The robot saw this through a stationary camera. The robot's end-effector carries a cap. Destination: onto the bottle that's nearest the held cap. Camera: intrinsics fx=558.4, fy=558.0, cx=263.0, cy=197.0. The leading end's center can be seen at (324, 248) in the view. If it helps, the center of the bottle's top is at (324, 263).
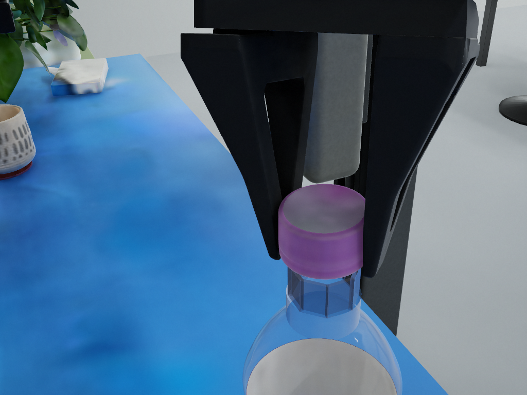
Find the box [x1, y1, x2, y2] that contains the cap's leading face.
[279, 221, 370, 280]

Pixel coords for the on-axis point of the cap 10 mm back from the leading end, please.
(324, 224)

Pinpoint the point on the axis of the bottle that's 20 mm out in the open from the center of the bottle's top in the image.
(326, 213)

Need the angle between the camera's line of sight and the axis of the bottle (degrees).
53.3

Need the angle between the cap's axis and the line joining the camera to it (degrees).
49.5

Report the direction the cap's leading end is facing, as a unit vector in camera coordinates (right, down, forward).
[0.07, 0.82, 0.57]

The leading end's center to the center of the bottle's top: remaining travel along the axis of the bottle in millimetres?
6.0 mm

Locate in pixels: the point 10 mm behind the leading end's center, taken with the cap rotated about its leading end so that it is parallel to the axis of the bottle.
(325, 223)

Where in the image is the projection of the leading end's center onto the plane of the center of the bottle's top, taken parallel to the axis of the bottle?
(323, 263)

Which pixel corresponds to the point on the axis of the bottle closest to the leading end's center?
(324, 249)

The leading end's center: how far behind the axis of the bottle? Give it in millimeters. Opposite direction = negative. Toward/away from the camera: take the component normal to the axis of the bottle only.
0.4

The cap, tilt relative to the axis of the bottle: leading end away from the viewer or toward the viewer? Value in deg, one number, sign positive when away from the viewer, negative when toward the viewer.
5.4

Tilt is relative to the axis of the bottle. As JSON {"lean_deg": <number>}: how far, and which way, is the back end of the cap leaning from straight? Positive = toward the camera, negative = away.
{"lean_deg": 5.4}

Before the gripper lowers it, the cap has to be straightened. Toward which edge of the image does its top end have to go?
Right

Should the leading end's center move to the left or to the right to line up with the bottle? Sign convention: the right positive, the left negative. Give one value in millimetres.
0.2

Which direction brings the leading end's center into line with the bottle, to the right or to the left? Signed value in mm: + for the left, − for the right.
-0.2
